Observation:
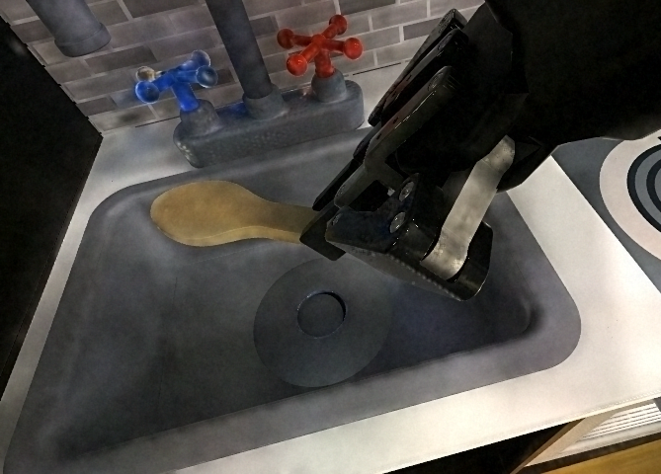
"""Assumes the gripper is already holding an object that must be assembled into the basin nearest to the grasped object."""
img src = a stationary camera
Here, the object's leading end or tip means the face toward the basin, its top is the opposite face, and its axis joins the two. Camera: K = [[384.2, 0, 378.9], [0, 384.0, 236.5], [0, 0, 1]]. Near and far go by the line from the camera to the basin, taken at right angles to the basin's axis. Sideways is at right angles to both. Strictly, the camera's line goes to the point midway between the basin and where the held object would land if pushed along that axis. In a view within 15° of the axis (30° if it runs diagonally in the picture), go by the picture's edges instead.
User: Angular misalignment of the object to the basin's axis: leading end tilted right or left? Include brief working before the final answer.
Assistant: Leading end at x=297, y=234
10 mm back along its center line: x=293, y=222
If it were straight, that would be at x=291, y=222
The difference has a component of 2.4 px right
At about 2.05 px/mm, that's 2.4 / 2.05 = 1.2 mm
Its top leans asin(1.2 / 10) = 7° that way, so its leading end points left
=> left

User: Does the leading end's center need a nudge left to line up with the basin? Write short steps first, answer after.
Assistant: Leading end at x=297, y=234, basin at x=287, y=252
Gap along the axis ≈ 14.7 mm
Pushed straight in, it lands at x=305, y=251
Its miss has a component of 16.4 px right
Scale that way ≈ 1.87 px/mm
Offset = 16.4 / 1.87 = 8.8 mm
=> yes

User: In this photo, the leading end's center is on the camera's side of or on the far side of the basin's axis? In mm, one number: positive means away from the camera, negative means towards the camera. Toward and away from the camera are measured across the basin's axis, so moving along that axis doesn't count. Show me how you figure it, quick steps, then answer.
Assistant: Leading end at x=297, y=234, basin at x=287, y=252
Gap along the axis ≈ 14.7 mm
Pushed straight in, it lands at x=305, y=251
Its miss has a component of 7.2 px towards the camera
Scale that way ≈ 1.39 px/mm
Offset = 7.2 / 1.39 = 5.2 mm
=> -5.2

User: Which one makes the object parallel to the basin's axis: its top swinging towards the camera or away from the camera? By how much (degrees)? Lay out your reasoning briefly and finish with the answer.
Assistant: If it were straight, the object would be seen about 43° from end-on
It's seen about 40° from end-on
Its top leans 43 - 40 = 3° towards the camera, so its leading end points away from the camera
=> away, 3°

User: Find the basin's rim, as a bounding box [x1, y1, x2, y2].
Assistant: [31, 121, 555, 470]
